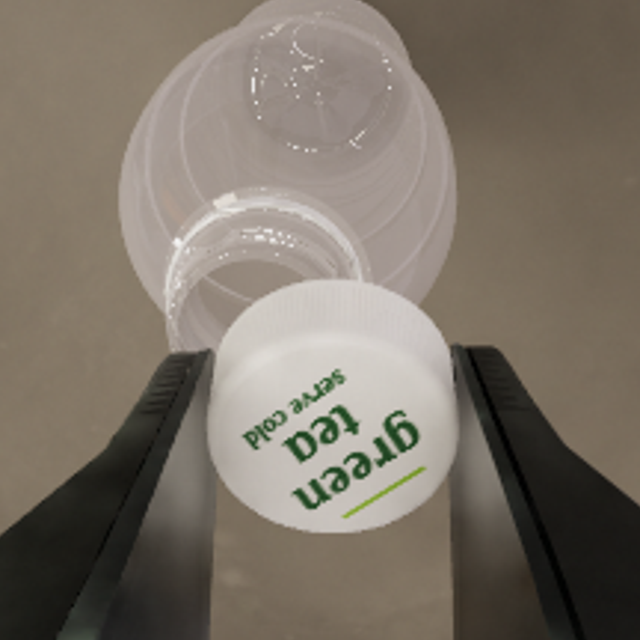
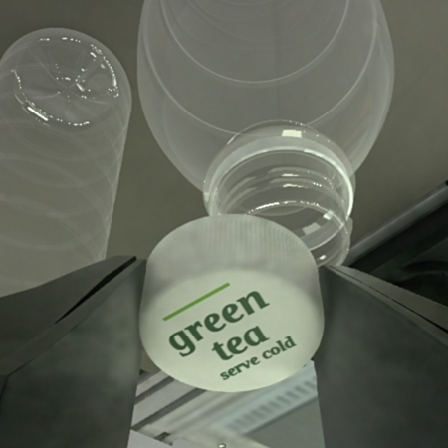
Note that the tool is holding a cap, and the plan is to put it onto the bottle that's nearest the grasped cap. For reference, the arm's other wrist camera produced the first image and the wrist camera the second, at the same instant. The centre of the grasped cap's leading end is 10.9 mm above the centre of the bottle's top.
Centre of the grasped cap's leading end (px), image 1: (333, 384)
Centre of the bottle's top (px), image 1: (256, 335)
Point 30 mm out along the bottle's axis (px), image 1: (229, 453)
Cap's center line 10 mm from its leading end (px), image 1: (333, 433)
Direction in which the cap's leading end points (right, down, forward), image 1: [0.02, -0.55, 0.84]
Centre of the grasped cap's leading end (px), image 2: (231, 284)
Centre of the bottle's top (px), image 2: (286, 249)
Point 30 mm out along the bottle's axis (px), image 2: (302, 384)
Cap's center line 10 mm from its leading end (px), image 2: (232, 325)
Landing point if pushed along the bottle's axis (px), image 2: (230, 241)
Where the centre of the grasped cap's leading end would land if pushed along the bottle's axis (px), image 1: (335, 346)

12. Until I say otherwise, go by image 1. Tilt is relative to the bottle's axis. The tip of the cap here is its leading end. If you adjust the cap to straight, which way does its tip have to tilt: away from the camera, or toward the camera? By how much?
Away from the camera, 7 degrees

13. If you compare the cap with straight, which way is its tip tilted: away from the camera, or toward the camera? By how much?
Toward the camera, 7 degrees

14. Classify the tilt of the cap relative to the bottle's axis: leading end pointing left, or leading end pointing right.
Left

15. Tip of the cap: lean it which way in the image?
Right
